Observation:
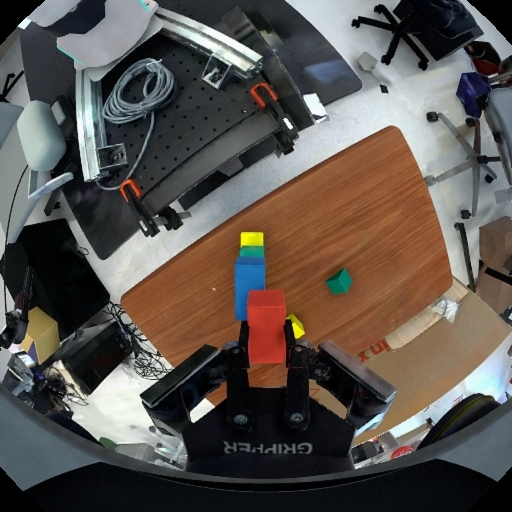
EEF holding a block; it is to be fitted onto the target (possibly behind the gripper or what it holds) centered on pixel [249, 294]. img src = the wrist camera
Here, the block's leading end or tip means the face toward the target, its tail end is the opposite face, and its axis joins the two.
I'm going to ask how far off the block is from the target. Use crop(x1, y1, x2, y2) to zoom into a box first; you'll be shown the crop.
crop(230, 240, 380, 390)
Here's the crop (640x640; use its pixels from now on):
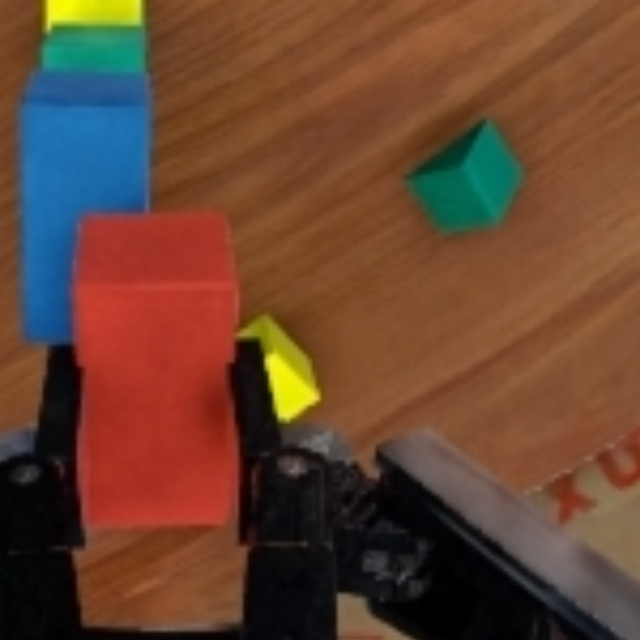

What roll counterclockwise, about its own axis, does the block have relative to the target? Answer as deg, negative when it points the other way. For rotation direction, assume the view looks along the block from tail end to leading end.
3

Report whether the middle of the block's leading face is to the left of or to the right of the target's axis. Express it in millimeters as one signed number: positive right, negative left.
16.6

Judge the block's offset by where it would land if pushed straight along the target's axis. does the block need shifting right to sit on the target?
no

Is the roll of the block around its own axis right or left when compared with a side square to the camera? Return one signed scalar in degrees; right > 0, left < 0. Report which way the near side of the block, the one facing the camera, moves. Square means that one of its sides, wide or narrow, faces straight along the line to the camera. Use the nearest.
0

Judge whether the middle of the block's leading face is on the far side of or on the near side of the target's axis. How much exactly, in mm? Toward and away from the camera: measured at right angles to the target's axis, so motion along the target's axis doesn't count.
15.5 mm to the far side

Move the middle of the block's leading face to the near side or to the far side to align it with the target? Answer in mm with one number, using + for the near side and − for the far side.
15.5

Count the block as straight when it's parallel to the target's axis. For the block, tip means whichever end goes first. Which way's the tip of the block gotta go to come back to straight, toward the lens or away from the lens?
Away

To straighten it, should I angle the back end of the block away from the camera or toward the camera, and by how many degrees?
Toward the camera, 3 degrees

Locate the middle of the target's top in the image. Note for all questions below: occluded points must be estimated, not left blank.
(83, 231)

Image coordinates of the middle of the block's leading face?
(154, 334)

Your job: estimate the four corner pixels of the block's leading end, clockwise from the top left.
(79, 211), (225, 208), (219, 438), (91, 440)

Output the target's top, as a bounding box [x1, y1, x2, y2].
[17, 102, 151, 348]

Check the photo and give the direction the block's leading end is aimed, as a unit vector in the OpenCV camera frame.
[0.03, -0.32, 0.95]

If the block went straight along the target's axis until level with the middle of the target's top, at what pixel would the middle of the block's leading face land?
(153, 295)
